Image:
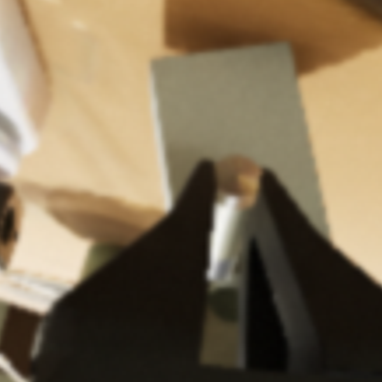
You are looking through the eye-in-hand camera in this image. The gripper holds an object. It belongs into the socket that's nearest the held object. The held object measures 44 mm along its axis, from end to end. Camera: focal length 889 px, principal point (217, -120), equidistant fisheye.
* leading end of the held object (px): (212, 264)
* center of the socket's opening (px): (233, 298)
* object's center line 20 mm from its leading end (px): (222, 230)
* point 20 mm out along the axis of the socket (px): (239, 288)
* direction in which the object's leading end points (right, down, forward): [-0.11, 0.73, 0.68]

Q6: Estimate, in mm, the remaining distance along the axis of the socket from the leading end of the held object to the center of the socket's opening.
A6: Unclear when looking along the axis: about 25 to 52 mm. A side view would settle it.
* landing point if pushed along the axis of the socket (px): (204, 286)

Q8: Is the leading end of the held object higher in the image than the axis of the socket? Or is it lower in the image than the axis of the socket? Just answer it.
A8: higher

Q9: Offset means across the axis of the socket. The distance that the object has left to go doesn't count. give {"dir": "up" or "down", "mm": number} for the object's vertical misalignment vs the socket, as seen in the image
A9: {"dir": "up", "mm": 3}

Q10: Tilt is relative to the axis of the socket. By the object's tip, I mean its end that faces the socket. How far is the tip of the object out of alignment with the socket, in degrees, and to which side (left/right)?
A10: 2.8 degrees, left

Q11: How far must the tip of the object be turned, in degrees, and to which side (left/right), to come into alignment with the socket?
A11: 2.8 degrees, right

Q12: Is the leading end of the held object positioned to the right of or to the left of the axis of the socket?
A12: left

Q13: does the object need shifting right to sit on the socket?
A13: yes

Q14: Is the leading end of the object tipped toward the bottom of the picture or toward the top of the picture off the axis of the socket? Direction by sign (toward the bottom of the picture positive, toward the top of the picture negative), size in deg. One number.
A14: 12.8
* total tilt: 13.1°
